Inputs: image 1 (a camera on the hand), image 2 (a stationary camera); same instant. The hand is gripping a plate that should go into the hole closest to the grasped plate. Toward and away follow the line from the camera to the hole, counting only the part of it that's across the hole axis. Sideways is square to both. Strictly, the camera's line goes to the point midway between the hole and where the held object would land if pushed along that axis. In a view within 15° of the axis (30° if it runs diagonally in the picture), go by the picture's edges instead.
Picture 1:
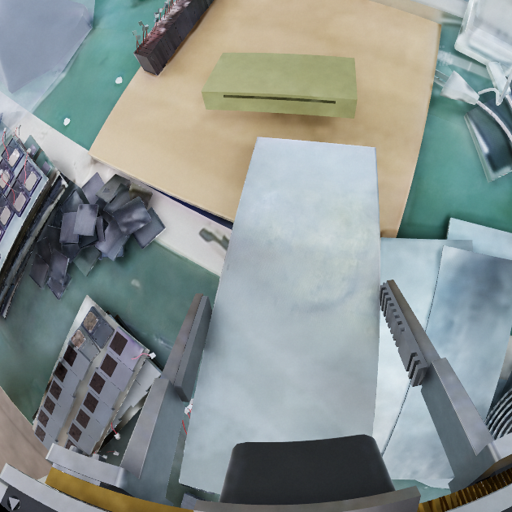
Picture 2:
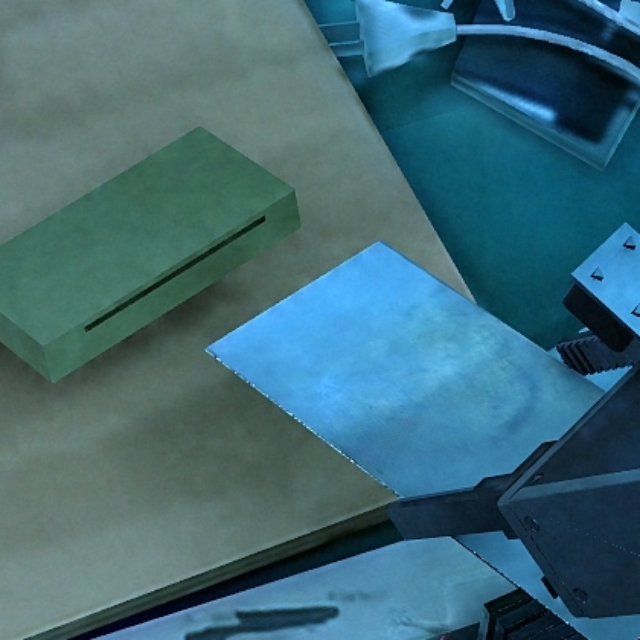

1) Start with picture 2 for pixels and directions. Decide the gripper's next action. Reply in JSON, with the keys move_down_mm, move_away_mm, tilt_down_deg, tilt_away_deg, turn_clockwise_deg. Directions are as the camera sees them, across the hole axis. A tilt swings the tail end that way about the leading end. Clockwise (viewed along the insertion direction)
{"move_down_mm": 18.0, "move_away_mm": -26.4, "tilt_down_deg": 0, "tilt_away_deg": 0, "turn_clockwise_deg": -1}
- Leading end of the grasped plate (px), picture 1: (316, 142)
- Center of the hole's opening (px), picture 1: (278, 98)
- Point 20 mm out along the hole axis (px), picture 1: (273, 117)
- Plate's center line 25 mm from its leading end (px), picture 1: (313, 171)
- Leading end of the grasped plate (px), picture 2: (294, 294)
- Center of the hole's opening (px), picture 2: (176, 273)
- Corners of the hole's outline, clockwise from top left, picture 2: (84, 327), (264, 215), (265, 220), (85, 332)
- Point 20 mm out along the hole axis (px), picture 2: (210, 298)
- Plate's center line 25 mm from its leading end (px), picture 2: (338, 326)
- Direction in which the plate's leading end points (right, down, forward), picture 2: [-0.58, -0.42, 0.70]
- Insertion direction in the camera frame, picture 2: [-0.58, -0.42, 0.69]
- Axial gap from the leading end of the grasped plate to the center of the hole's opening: 27.3 mm
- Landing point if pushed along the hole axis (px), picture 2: (246, 260)
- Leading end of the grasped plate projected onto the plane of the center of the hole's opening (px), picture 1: (318, 115)
